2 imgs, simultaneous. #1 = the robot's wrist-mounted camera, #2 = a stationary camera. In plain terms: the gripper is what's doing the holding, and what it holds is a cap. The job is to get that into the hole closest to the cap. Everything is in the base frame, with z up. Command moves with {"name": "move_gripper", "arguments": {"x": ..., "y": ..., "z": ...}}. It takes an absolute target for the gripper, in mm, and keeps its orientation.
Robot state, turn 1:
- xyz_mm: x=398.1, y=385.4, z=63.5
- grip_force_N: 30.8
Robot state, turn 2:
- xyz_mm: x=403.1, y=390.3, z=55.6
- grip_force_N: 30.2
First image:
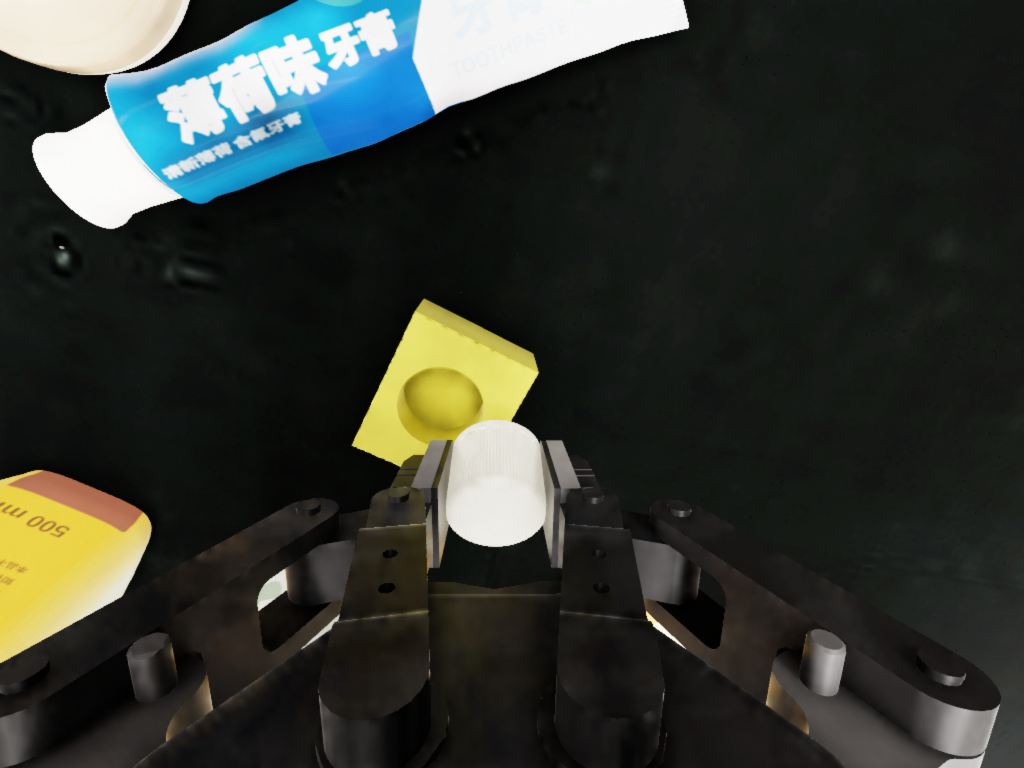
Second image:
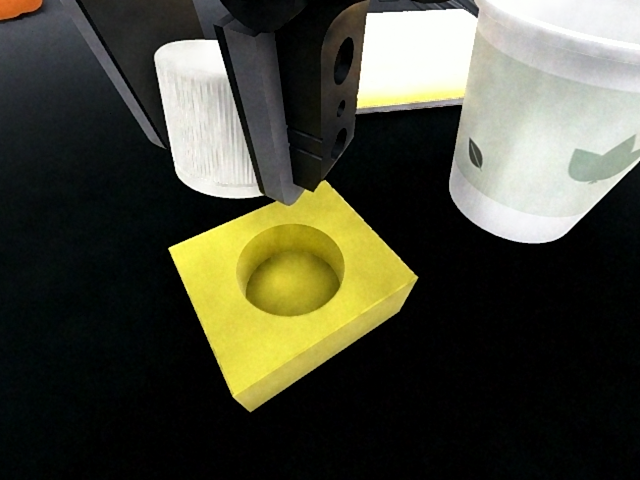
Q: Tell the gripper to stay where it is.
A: {"name": "move_gripper", "arguments": {"x": 403.1, "y": 390.3, "z": 55.6}}
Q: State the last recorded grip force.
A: 30.2 N
